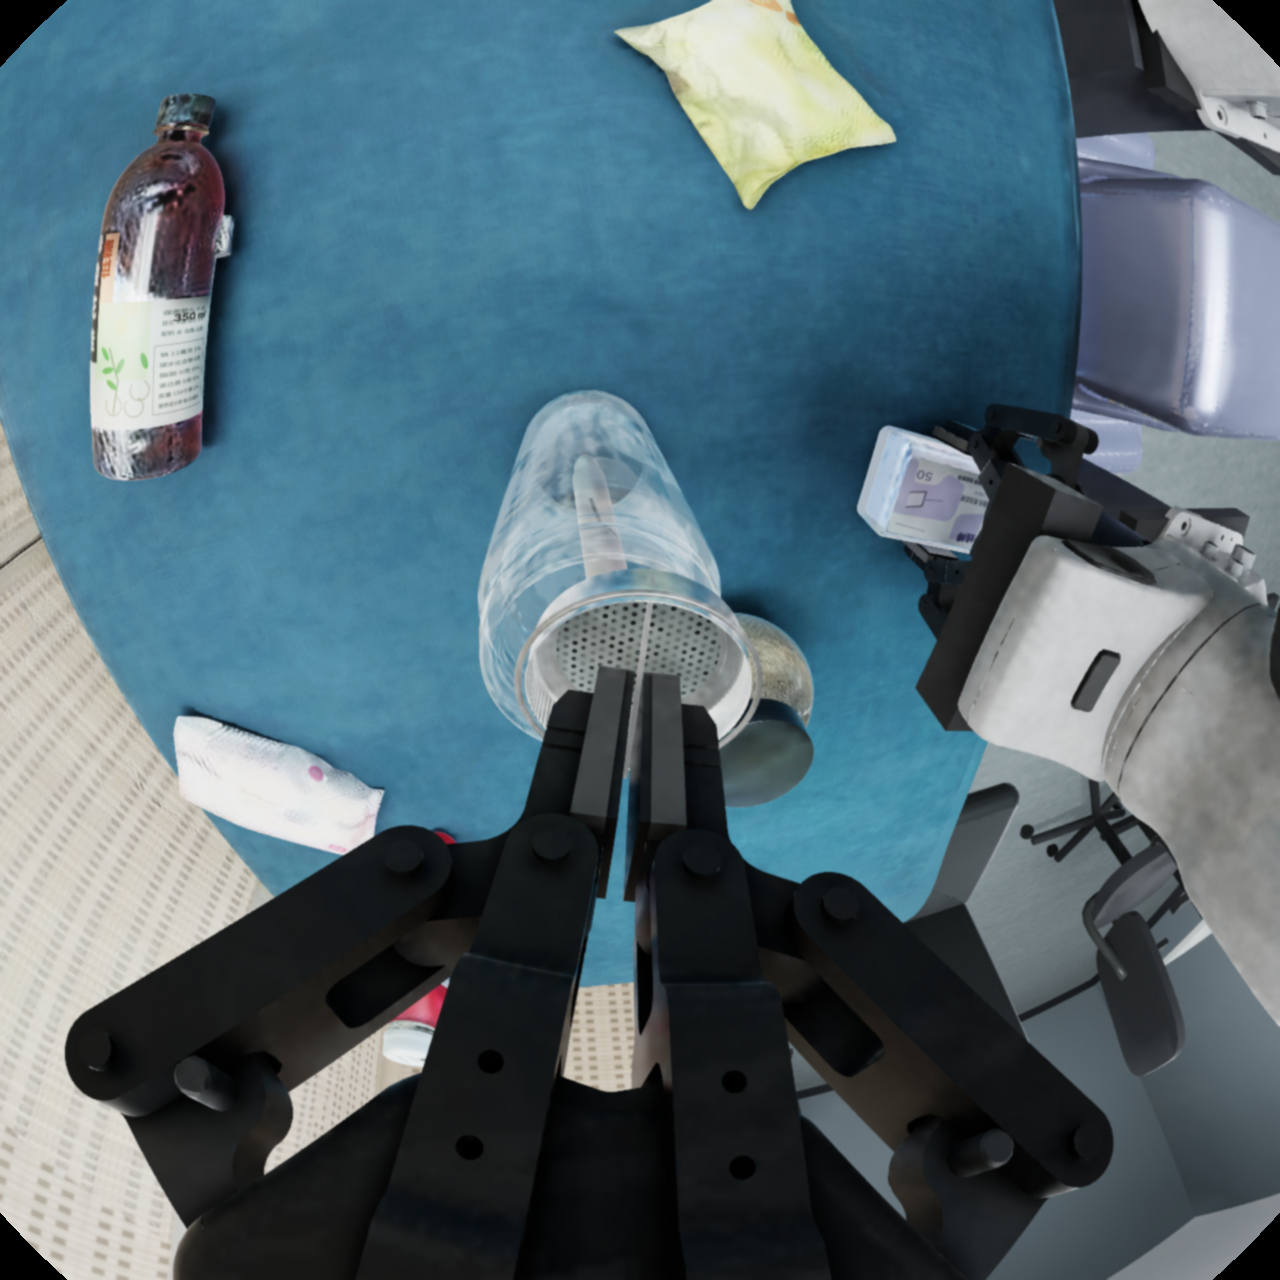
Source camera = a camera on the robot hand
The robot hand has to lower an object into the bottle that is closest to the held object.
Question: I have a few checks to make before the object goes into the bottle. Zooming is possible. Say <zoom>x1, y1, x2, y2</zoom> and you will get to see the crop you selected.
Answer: <zoom>470, 390, 960, 880</zoom>
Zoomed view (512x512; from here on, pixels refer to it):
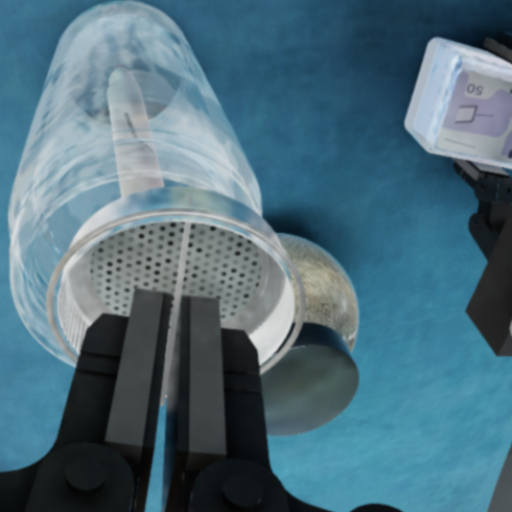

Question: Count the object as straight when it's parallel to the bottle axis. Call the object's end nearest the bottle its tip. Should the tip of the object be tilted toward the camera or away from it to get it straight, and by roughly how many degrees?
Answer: Away from the camera, 5°

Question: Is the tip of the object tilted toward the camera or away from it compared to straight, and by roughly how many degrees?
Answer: Toward the camera, 5°

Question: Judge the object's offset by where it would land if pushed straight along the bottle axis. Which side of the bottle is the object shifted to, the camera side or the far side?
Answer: The camera side, 6.1 mm.

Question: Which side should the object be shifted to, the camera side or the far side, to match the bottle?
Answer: The far side, 6.1 mm.

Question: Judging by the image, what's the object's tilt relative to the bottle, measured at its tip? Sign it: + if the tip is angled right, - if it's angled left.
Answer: 6°

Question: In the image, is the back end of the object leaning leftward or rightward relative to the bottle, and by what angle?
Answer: Leftward, 6°

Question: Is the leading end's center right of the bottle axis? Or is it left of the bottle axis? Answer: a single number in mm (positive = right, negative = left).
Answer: 7.7

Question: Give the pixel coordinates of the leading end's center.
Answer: (175, 272)

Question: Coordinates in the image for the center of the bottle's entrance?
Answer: (141, 286)

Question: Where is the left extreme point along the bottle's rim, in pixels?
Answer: (24, 302)

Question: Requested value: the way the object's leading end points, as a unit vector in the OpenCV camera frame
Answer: [-0.01, -0.63, 0.77]

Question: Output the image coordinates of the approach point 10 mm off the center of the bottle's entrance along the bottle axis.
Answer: (144, 314)

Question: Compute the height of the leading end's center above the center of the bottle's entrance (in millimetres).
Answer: 5.1

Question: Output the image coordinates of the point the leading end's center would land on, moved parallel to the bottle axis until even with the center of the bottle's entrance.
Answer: (173, 259)

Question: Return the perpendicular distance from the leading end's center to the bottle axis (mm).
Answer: 9.8
